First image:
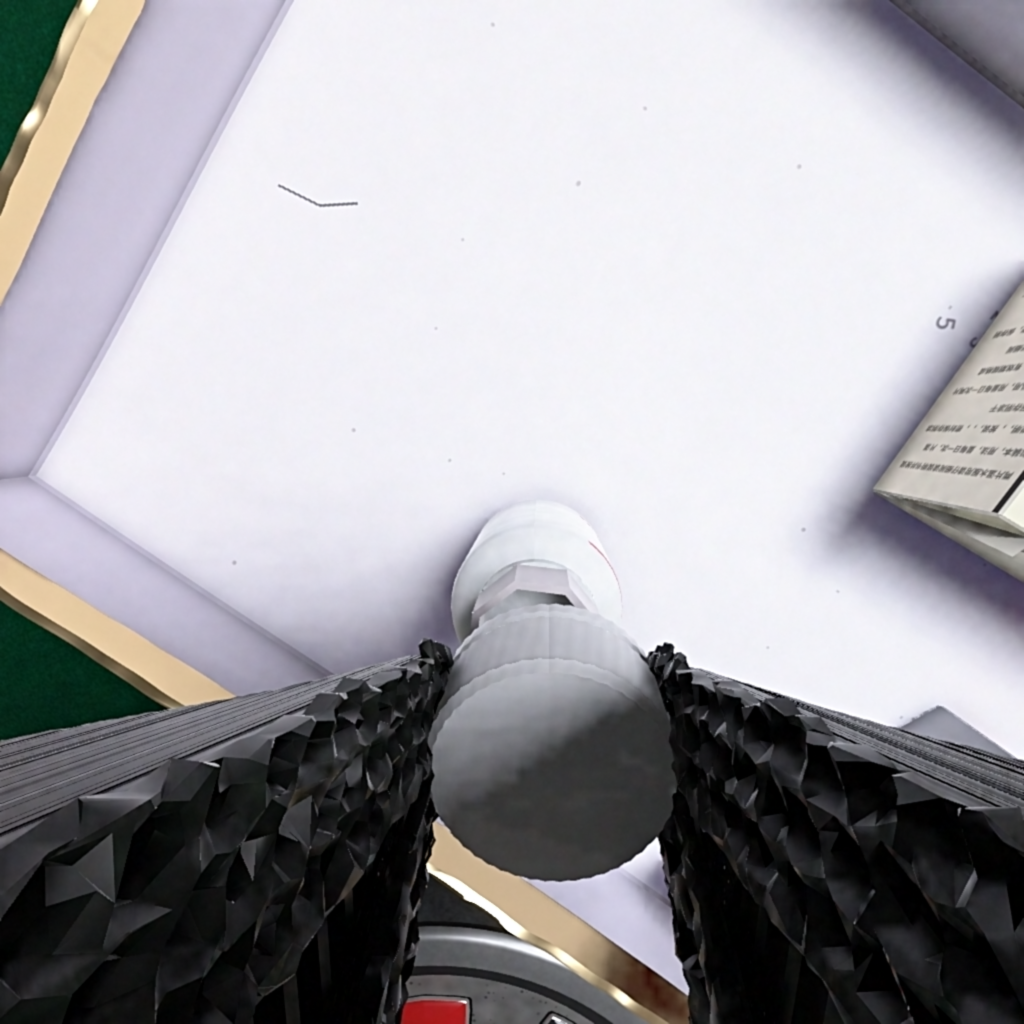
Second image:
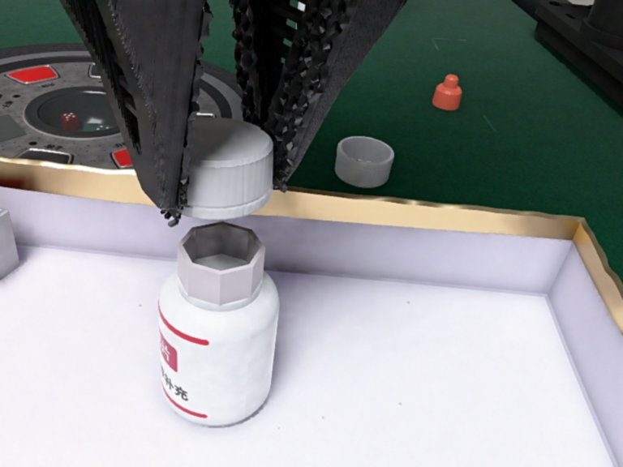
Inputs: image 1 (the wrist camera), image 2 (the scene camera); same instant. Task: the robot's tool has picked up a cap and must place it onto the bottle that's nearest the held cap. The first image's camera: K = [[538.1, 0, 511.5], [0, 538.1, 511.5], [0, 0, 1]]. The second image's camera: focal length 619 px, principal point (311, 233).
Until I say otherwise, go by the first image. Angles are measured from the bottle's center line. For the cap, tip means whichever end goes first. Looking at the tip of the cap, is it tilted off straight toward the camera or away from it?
Toward

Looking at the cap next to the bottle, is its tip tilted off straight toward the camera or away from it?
Its tip is tilted off toward the camera.
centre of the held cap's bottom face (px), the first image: (550, 702)
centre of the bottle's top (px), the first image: (534, 647)
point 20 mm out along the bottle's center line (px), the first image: (532, 706)
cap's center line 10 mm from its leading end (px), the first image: (550, 750)
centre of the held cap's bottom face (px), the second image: (215, 191)
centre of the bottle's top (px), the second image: (221, 246)
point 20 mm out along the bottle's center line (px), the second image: (223, 186)
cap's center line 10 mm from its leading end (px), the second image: (215, 156)
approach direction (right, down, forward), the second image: [-0.11, 0.81, 0.58]
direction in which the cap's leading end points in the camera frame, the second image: [-0.07, 0.85, 0.52]
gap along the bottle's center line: 19 mm
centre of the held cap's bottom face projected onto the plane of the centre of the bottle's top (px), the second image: (213, 249)
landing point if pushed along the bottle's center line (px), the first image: (548, 646)

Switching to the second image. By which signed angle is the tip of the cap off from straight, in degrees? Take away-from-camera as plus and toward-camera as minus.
-4°
